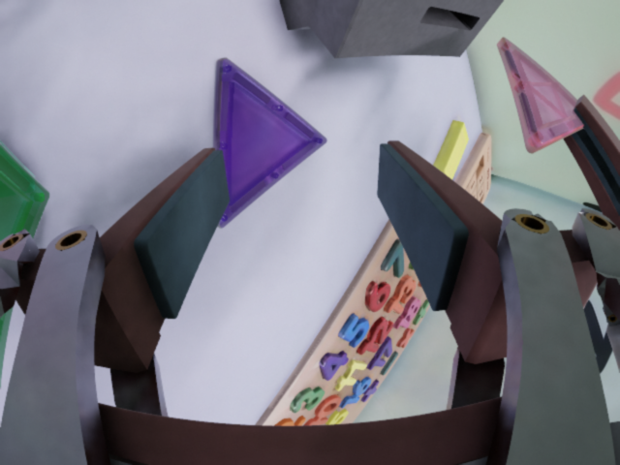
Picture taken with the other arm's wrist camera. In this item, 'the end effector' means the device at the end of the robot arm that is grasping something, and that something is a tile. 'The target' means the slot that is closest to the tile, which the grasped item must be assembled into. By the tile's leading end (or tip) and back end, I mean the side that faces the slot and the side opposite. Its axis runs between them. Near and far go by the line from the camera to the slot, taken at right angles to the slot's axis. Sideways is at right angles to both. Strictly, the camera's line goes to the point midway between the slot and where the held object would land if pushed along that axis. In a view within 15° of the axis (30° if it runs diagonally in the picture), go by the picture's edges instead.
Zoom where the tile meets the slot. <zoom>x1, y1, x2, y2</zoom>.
<zoom>330, 0, 570, 240</zoom>
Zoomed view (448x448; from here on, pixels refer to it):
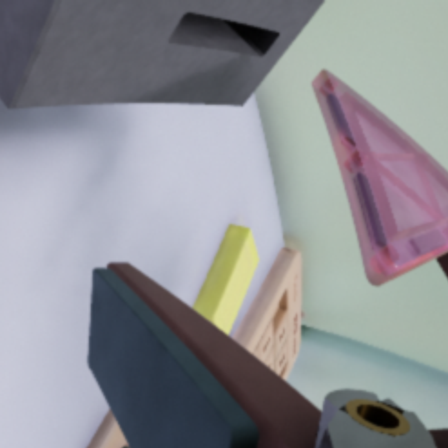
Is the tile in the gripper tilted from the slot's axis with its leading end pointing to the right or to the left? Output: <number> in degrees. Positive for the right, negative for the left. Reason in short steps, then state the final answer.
Leading end at [317, 75]
30 mm back along its center line: [397, 167]
If it were straight, that would be at [396, 168]
The difference has a component of 1.8 px to the right
At about 3.81 px/mm, that's 1.8 / 3.81 = 0.5 mm
Its back end leans asin(0.5 / 30) = 1° that way, so its leading end points to the left
=> -1
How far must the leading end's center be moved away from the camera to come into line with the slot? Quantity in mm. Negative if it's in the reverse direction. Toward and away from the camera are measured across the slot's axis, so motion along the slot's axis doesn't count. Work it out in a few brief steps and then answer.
Leading end at [317, 75], slot at [229, 36]
Gap along the axis ≈ 16.8 mm
Pushed straight in, it lands at [274, 32]
Its miss has a component of 28.6 px further from the camera
Scale that way ≈ 1.93 px/mm
Offset = 28.6 / 1.93 = 14.8 mm
=> -14.8
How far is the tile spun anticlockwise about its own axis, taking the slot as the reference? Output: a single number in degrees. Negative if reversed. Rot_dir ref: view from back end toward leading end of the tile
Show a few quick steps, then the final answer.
Across its leading end, its midline runs from [310, 83] to [324, 67]
Matched to the slot, that would run from [311, 83] to [324, 67]
So it's rolled about 1° clockwise
=> -1
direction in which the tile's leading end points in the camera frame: [-0.45, -0.87, 0.22]
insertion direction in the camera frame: [-0.44, -0.87, 0.21]
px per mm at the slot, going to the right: 3.8
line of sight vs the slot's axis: 60°
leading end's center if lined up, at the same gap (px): [274, 82]
